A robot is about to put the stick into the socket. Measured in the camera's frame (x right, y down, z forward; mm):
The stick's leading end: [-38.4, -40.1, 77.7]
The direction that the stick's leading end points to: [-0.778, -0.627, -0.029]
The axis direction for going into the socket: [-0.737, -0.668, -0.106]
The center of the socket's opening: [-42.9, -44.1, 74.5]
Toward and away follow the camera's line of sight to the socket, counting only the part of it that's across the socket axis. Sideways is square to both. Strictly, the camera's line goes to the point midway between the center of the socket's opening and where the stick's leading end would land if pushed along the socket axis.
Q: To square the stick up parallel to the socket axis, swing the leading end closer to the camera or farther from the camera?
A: closer
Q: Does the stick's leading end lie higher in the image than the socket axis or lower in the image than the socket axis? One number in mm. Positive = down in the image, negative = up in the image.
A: 0.1
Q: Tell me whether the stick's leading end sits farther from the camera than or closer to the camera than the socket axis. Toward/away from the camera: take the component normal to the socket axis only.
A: farther
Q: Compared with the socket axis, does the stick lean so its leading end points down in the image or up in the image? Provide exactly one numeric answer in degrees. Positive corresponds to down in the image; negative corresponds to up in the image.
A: 4
